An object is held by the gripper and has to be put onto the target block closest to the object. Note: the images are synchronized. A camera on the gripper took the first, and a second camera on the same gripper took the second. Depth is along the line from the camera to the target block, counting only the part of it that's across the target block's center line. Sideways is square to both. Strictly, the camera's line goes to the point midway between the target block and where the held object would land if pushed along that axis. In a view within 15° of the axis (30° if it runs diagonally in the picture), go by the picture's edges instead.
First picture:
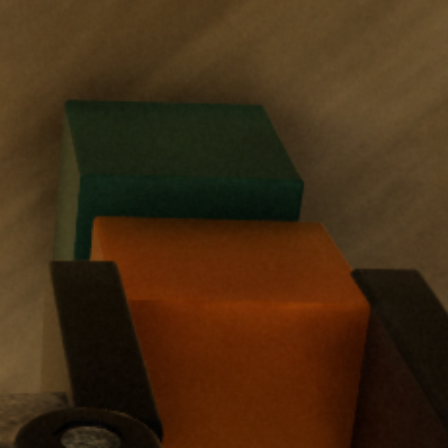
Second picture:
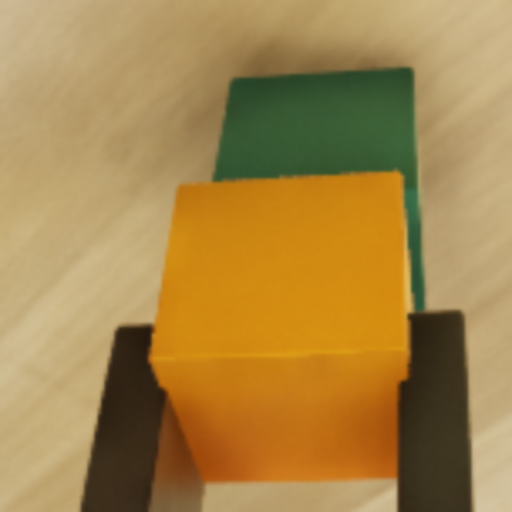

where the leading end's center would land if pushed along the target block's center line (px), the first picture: (195, 316)
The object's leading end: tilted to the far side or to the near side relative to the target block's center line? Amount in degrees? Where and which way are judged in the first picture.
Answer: far side, 4.6°
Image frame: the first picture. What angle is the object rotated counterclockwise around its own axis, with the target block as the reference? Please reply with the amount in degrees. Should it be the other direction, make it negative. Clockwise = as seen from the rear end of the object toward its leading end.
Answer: +0.1
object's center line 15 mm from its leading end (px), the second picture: (295, 348)
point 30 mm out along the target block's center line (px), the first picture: (223, 411)
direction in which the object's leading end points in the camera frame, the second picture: [0.04, -0.68, 0.73]
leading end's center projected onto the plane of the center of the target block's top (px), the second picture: (301, 241)
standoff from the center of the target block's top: 1.5 mm
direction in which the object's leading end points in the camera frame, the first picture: [0.03, -0.40, 0.92]
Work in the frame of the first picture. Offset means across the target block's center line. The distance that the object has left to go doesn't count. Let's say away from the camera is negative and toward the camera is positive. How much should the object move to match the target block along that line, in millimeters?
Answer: +5.3 mm
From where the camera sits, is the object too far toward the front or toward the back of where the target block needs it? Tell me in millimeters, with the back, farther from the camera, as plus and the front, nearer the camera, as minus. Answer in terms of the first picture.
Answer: +5.3 mm
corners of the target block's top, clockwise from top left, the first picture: (79, 174), (307, 180), (277, 377), (63, 371)
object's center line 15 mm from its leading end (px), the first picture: (217, 376)
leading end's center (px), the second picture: (301, 249)
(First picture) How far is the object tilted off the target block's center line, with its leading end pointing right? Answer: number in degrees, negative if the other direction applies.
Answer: -1.4
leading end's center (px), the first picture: (197, 322)
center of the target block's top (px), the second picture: (322, 268)
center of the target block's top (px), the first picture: (181, 279)
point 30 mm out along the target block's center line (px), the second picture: (311, 462)
